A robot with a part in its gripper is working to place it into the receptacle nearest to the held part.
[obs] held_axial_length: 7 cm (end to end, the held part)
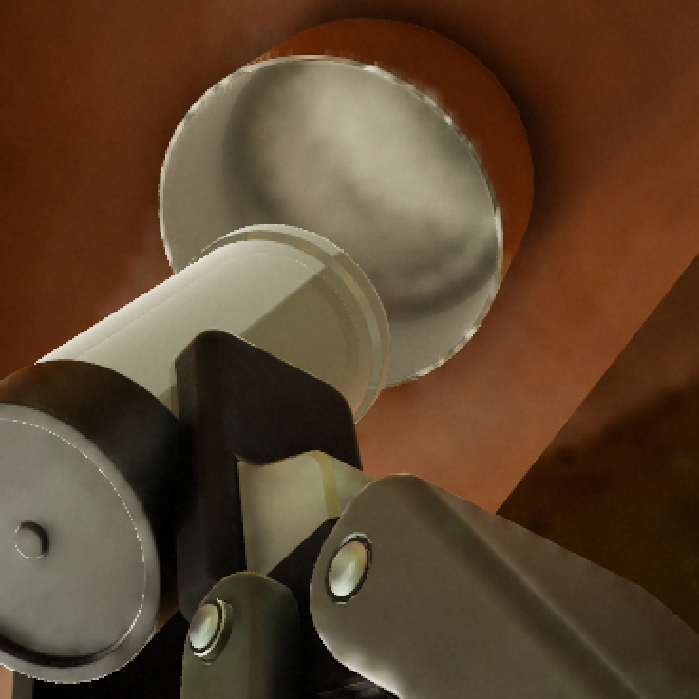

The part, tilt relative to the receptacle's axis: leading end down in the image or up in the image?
Down
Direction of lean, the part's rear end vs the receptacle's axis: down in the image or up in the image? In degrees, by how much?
Up, 6°
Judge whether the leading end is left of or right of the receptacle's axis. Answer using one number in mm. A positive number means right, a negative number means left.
-0.4
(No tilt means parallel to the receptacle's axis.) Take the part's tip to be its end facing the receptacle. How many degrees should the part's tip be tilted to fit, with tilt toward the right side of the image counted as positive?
-2°
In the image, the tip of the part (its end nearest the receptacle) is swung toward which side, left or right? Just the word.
right
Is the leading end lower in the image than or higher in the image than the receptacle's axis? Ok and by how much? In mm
Lower, 10.6 mm
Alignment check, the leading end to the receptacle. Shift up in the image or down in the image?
Up
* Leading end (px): (282, 333)
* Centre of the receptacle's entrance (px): (320, 230)
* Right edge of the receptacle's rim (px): (496, 262)
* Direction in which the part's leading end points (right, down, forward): [0.47, -0.27, 0.84]
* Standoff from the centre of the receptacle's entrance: 14.4 mm
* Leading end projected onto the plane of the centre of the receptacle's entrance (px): (314, 293)
